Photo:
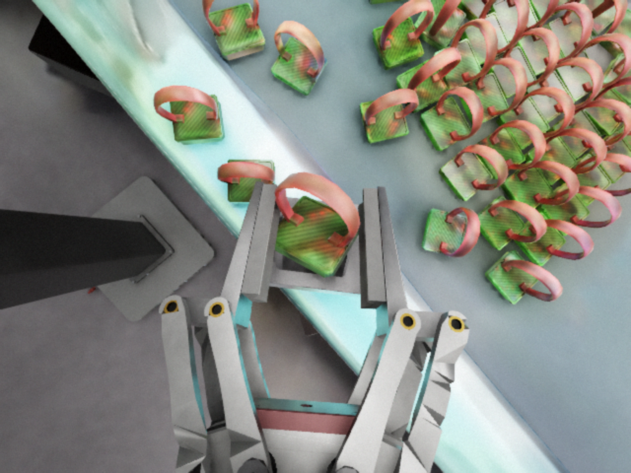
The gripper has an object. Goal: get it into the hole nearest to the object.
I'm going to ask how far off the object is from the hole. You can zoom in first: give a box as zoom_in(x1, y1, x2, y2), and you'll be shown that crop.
zoom_in(220, 130, 390, 300)
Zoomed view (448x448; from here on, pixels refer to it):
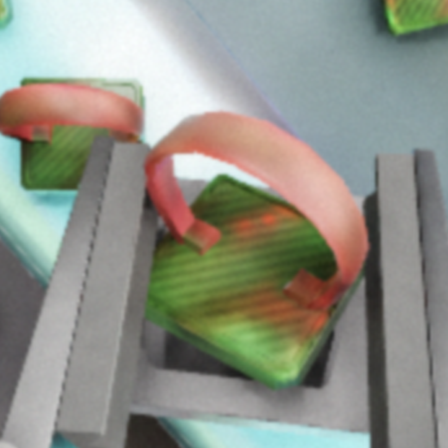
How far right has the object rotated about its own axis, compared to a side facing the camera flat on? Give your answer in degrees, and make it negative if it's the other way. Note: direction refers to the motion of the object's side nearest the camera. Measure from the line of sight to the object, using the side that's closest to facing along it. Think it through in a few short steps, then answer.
Across its leading end, its midline runs from (175, 247) to (334, 328)
Square to the camera, that would run from (159, 287) to (343, 285)
So it's rolled about 31° left
Final answer: -31
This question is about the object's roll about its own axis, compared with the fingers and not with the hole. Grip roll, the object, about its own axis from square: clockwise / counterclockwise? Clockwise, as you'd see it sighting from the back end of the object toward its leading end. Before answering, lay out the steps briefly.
Across its leading end, its midline runs from (175, 247) to (334, 328)
Square in the fingers, that would run from (159, 281) to (344, 290)
So it's rolled about 28° clockwise
Final answer: Clockwise
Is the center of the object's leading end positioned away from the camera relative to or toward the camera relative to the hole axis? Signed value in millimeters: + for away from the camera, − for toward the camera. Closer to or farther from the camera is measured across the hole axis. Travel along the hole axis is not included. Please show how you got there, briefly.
Leading end at (251, 286), hole at (246, 293)
Gap along the axis ≈ 7.5 mm
Pushed straight in, it lands at (251, 294)
Its miss has a component of 1.1 px toward the camera
Scale that way ≈ 3.78 px/mm
Offset = 1.1 / 3.78 = 0.3 mm
Final answer: -0.3
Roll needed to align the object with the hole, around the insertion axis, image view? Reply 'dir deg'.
ccw 24
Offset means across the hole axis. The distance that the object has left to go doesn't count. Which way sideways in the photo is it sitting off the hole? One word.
right
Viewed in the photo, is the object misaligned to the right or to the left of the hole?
Right
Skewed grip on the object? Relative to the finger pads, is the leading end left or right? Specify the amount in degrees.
0 degrees
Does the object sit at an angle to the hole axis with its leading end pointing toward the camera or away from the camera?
Toward
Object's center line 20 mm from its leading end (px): (250, 236)
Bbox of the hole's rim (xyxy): [133, 205, 353, 391]
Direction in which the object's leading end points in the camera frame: [0.01, 0.54, 0.84]
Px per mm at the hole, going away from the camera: 3.8
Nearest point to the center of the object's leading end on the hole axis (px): (246, 285)
